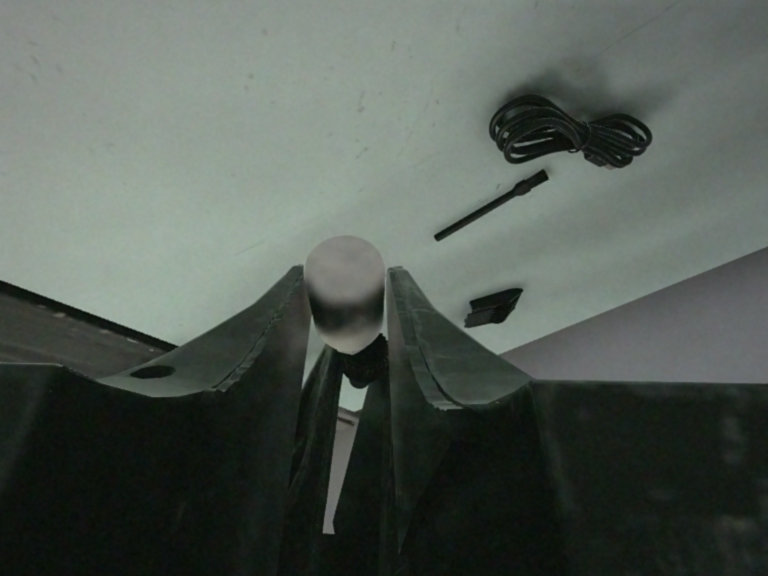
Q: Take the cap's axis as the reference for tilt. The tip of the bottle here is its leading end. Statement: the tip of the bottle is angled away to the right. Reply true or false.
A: true

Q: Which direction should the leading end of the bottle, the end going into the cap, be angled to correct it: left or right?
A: left

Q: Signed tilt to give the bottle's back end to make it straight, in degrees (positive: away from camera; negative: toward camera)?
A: +7°

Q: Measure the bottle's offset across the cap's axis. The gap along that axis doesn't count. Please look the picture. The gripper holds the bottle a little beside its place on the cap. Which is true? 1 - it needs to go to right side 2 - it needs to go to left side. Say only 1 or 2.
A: 1

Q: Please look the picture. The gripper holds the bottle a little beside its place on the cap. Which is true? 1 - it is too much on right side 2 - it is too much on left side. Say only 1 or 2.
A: 2
